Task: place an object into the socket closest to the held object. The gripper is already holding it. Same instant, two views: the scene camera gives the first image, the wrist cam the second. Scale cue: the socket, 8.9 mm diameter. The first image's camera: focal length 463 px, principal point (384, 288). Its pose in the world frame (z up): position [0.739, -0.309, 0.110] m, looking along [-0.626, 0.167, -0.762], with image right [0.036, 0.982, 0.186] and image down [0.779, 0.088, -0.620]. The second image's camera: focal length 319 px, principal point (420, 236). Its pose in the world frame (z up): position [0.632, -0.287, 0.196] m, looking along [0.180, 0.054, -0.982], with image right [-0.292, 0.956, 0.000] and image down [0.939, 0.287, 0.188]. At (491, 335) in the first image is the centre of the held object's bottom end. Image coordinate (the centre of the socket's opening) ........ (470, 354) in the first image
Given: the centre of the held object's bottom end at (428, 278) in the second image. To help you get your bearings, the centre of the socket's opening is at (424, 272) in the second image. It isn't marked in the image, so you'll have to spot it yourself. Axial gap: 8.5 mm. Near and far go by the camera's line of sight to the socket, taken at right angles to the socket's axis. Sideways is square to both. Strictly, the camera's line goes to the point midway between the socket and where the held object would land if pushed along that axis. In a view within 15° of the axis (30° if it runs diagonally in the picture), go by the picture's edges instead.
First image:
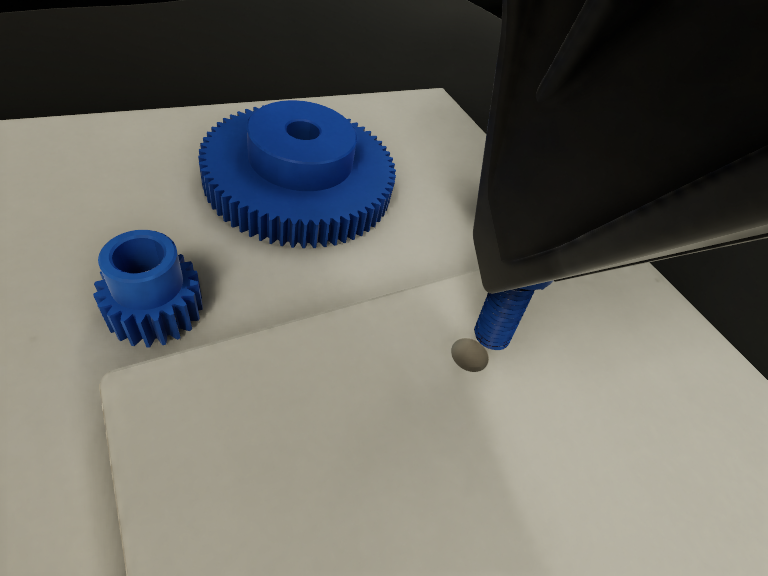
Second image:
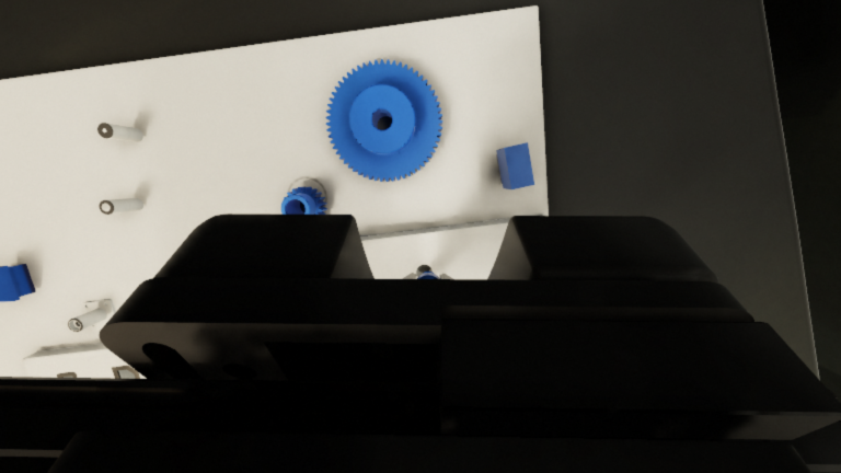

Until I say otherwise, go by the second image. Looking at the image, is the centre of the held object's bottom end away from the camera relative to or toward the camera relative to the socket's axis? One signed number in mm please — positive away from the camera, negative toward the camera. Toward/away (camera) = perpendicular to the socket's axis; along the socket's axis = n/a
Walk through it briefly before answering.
The second image: leading end at (428, 278), socket at (424, 272)
The first image: leading end at (491, 335), socket at (470, 354)
Let g be the gap along the axis, d the offset away from the second image's camera, and s the offset to the right in the second image
s ≈ 2.0 mm
In the second image it looks 3.2 mm out along the axis: 0.3 g + 0.95 d - 0.02 s = 3.2
In the first image it looks 6.1 mm out along the axis: 0.61 g - 0.45 d + 0.66 s = 6.1
Solving: g = 8.4 mm, d = 0.8 mm
So: 0.8

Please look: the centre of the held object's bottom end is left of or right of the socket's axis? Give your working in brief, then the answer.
Leading end at (428, 278), socket at (424, 272)
Gap along the axis ≈ 8.5 mm
Pushed straight in, it lands at (427, 273)
Its miss has a component of 3.5 px right
Scale that way ≈ 1.75 px/mm
Offset = 3.5 / 1.75 = 2.0 mm
So: right

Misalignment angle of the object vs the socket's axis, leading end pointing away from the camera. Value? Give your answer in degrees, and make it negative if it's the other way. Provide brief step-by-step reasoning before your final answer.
If it were straight, the object would be seen about 18° from end-on
It's seen about 10° from end-on
Its back end leans 18 - 10 = 8° toward the camera, so its leading end points away from the camera
So: 8
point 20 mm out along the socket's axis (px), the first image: (502, 304)
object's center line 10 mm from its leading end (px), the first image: (504, 304)
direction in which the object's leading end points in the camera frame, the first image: [-0.11, 0.72, 0.68]
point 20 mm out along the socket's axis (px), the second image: (424, 284)
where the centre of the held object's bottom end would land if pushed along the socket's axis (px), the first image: (478, 355)

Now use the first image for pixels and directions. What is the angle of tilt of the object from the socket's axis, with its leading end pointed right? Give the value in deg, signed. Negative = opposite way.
7

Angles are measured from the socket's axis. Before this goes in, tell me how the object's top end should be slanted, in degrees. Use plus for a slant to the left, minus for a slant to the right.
-7°

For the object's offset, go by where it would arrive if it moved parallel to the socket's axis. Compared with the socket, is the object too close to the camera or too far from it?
Too far

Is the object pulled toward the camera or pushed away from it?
pushed
